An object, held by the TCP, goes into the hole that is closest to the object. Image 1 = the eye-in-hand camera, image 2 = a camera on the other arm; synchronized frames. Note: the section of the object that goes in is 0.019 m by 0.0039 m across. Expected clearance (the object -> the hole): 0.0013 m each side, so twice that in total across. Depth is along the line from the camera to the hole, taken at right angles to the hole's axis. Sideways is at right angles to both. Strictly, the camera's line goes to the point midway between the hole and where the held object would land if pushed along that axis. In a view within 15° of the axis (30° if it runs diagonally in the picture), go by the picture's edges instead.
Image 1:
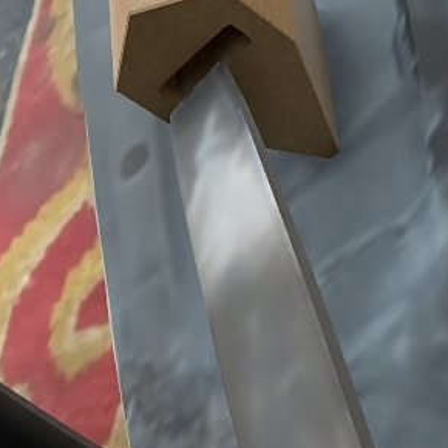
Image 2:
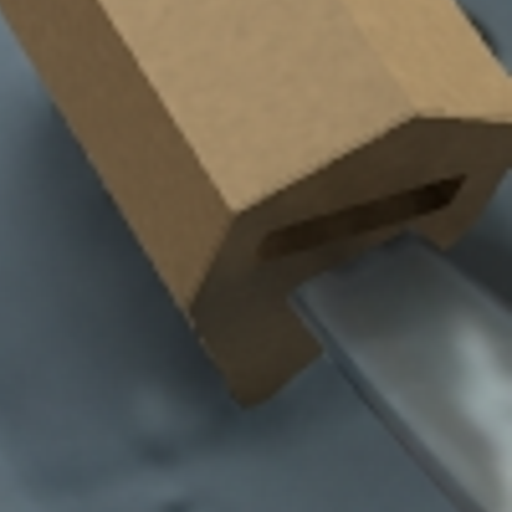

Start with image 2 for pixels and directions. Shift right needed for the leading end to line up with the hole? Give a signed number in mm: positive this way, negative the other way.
2.8
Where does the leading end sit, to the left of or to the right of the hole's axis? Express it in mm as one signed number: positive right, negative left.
-2.8
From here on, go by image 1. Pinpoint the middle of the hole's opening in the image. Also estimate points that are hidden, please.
[203, 66]
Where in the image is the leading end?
[197, 90]
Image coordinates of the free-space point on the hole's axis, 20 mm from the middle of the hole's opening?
[212, 142]
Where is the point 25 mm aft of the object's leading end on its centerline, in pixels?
[220, 169]
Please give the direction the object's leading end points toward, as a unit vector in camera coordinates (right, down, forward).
[-0.23, -0.78, 0.58]
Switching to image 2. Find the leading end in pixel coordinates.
[349, 262]
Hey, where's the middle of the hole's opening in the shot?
[358, 219]
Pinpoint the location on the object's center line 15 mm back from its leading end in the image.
[459, 374]
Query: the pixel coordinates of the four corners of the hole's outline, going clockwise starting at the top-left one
[265, 232], [470, 171], [448, 207], [247, 267]
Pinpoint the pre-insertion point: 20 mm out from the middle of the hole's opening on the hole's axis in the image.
[468, 387]
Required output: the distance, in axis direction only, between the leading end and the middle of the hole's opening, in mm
3.8 mm
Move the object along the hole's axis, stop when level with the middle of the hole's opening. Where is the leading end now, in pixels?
[329, 231]
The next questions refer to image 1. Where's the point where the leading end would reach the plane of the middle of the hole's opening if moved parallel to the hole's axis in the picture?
[196, 76]
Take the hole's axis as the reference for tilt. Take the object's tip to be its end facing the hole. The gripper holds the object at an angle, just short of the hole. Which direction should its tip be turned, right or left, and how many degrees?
Right, 6 degrees
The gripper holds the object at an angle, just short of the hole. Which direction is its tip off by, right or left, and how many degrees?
Left, 6 degrees
